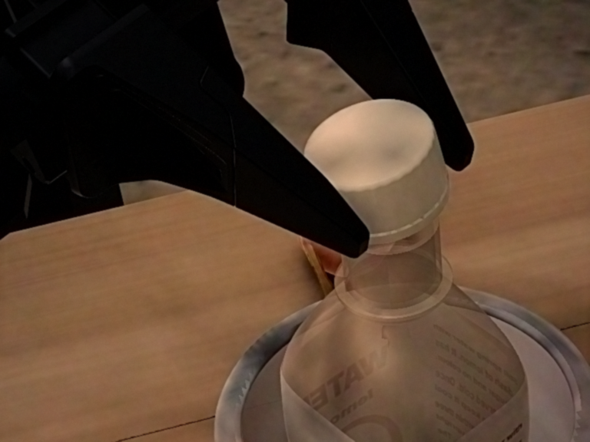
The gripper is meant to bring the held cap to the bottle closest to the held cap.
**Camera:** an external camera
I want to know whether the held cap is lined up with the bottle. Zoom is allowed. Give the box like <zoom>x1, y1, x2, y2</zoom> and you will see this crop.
<zoom>250, 90, 480, 320</zoom>
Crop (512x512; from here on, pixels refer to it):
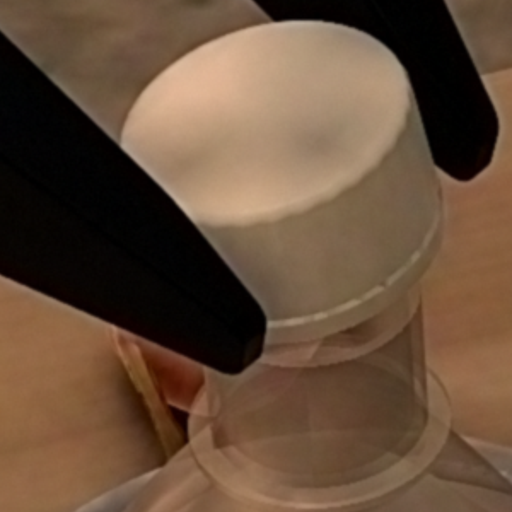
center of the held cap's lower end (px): [303, 242]
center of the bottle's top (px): [308, 293]
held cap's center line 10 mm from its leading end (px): [281, 175]
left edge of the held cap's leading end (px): [161, 273]
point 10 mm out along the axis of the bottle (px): [301, 221]
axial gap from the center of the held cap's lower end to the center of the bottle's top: 4.3 mm
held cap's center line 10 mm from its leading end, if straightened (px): [296, 169]
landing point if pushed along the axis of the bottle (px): [306, 272]
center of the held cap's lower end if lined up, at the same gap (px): [305, 262]

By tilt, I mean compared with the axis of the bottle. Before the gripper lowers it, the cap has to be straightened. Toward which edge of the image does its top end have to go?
Right

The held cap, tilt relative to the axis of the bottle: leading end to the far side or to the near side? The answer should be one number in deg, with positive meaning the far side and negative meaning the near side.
+3

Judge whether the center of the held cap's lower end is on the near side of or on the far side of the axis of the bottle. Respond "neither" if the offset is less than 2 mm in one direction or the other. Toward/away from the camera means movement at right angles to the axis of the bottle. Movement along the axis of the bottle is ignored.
far side

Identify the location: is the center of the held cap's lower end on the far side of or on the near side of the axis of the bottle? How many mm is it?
3.7 mm to the far side
